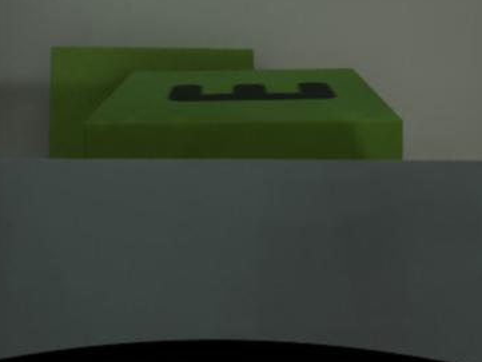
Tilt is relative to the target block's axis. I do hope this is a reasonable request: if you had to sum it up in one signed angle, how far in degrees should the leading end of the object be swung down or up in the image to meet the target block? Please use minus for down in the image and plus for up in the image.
-9°
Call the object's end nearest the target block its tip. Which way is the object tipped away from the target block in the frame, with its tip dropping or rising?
rising
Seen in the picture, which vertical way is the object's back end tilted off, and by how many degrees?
Down, 9°
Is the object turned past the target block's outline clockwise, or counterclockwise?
counterclockwise
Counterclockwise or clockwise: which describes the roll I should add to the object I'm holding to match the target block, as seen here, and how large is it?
Clockwise, 2°.
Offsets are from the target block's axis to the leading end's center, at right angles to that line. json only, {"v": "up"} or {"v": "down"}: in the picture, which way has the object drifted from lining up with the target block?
{"v": "down"}
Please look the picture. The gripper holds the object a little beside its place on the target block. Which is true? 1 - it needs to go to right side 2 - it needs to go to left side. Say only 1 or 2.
2
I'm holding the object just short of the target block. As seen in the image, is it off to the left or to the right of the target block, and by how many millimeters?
To the right, 22.4 mm
